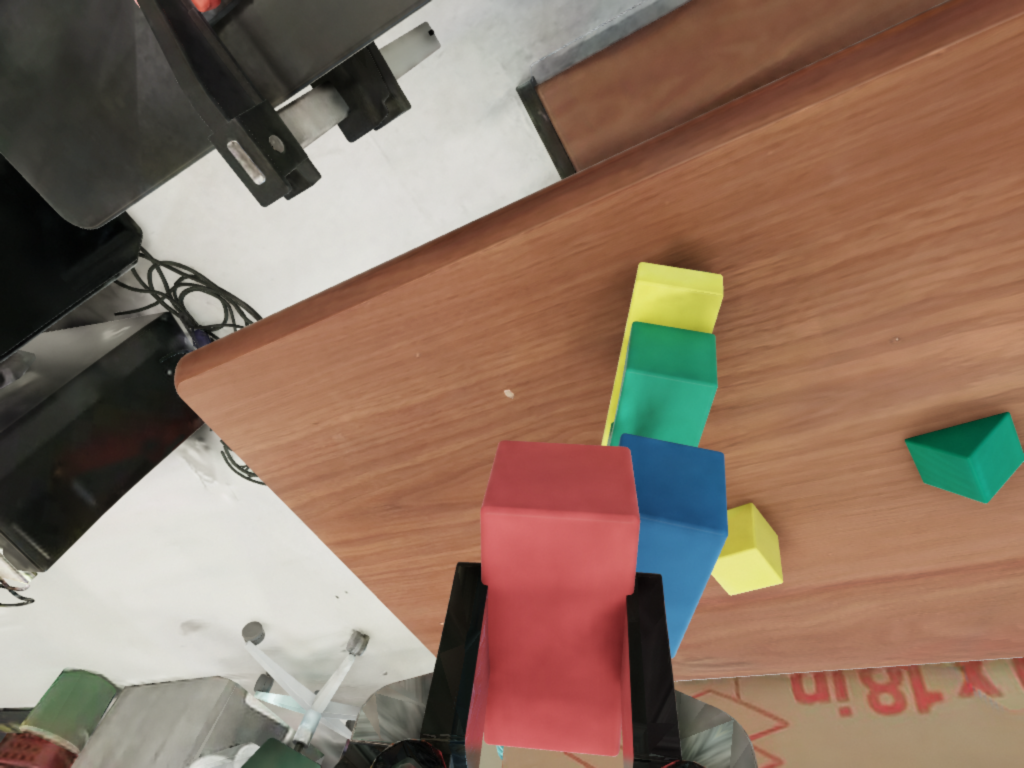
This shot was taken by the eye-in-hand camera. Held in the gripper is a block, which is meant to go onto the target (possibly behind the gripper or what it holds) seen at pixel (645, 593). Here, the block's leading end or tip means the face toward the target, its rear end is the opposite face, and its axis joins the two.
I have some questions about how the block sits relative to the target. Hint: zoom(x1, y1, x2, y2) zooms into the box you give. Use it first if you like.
zoom(320, 218, 870, 768)
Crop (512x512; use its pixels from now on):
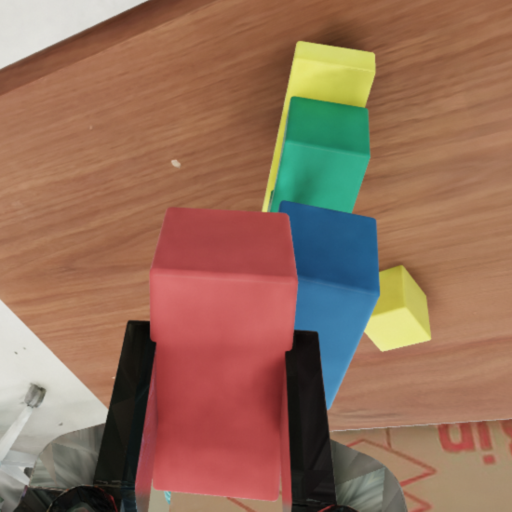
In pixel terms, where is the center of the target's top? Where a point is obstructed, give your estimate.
[303, 349]
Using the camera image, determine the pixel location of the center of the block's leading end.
[223, 312]
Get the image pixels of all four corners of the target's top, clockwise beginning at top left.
[270, 272], [382, 295], [330, 412], [240, 391]
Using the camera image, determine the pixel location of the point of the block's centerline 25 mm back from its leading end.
[218, 381]
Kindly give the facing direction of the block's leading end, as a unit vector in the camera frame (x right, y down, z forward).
[0.11, -0.37, 0.92]
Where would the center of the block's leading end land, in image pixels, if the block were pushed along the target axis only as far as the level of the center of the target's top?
[229, 278]
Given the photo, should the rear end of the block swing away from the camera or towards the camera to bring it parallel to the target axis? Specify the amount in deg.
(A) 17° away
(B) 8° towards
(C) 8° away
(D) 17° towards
A
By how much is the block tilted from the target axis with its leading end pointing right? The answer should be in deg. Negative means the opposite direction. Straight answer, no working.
-6
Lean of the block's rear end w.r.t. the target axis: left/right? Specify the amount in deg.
right, 6°
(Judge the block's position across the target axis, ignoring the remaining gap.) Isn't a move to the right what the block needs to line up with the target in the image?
Yes
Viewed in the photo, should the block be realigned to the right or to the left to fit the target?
Right
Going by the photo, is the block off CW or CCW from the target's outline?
It's off 6° CCW.
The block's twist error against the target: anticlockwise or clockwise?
The twist error is anticlockwise.
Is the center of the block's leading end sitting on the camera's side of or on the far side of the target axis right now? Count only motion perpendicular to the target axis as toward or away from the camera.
camera's side
